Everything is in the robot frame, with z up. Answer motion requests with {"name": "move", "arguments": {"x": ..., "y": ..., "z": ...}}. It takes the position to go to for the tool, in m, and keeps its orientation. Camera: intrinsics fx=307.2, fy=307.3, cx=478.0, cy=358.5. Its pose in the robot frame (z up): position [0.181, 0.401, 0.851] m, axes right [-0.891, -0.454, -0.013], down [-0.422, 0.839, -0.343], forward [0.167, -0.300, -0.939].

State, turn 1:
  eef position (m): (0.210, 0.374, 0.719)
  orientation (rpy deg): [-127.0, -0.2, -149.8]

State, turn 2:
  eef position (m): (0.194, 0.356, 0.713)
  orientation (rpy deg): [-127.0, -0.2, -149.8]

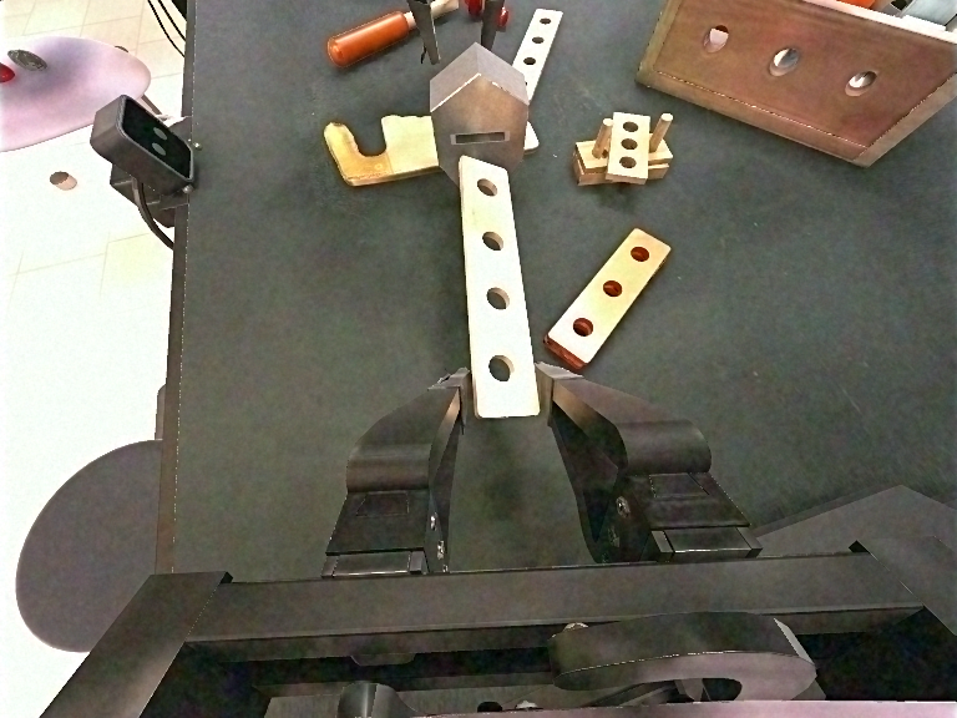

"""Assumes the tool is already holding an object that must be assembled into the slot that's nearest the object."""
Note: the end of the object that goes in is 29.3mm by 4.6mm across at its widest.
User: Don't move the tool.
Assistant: {"name": "move", "arguments": {"x": 0.194, "y": 0.356, "z": 0.713}}
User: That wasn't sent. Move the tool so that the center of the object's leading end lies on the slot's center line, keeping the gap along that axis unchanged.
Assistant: {"name": "move", "arguments": {"x": 0.194, "y": 0.356, "z": 0.716}}
